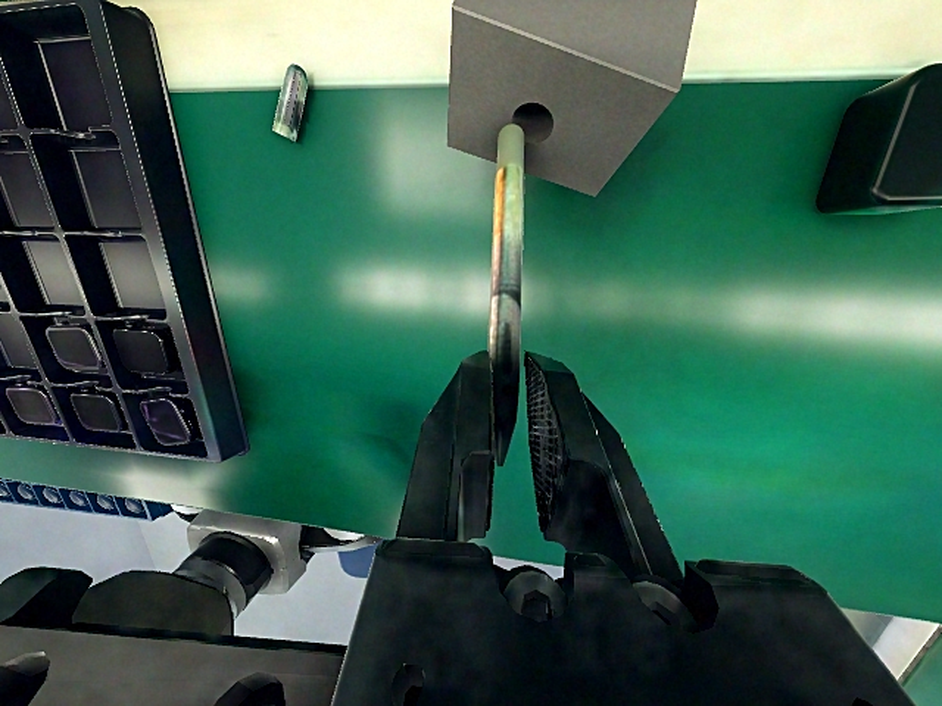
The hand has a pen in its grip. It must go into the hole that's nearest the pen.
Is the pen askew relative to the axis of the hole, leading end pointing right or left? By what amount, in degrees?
13° left

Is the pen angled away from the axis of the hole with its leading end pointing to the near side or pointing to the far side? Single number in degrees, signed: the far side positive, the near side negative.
0

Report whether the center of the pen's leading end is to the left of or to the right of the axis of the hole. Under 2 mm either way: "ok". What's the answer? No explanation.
Left

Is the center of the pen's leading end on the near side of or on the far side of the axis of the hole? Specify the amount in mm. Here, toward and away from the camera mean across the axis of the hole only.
4 mm to the far side

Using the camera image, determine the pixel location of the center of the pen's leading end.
x=511, y=134

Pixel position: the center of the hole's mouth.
x=532, y=124

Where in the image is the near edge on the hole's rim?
x=538, y=103

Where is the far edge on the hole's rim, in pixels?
x=526, y=142

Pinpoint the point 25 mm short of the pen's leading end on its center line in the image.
x=509, y=194

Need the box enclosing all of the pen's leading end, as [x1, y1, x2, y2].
[498, 122, 524, 144]

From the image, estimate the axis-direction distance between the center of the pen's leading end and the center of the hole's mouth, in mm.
2

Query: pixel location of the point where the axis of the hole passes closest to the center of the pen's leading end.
x=530, y=129

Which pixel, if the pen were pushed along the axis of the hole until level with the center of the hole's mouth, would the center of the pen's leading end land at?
x=512, y=128
